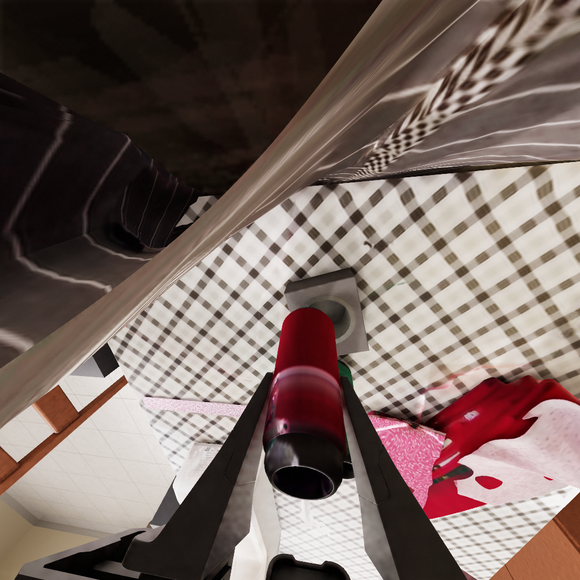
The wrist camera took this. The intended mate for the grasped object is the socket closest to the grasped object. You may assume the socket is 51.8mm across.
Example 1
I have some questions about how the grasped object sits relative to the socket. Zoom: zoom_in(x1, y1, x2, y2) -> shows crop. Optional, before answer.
zoom_in(140, 220, 480, 560)
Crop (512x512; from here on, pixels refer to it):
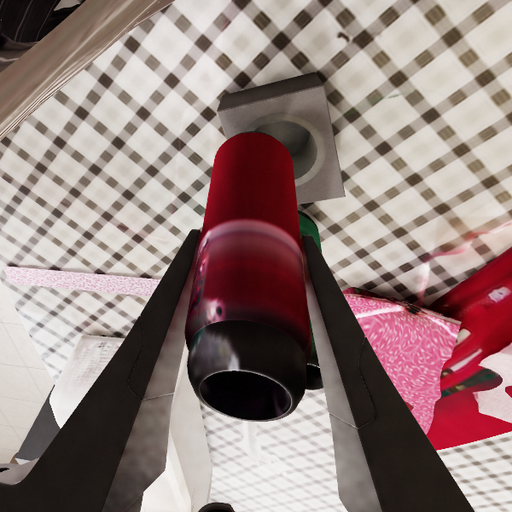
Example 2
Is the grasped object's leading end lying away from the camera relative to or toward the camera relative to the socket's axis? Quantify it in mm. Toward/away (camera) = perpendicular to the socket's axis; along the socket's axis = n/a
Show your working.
Leading end at [253, 160], socket at [280, 152]
Gap along the axis ≈ 19.7 mm
Pushed straight in, it lands at [253, 145]
Its miss has a component of 7.8 px toward the camera
Scale that way ≈ 1.19 px/mm
Offset = 7.8 / 1.19 = 6.6 mm
Answer: toward, 6.6 mm
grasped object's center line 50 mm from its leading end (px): [251, 217]
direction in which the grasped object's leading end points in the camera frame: [0.11, -0.37, 0.92]
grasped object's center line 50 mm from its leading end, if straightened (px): [250, 216]
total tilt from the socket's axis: 1°
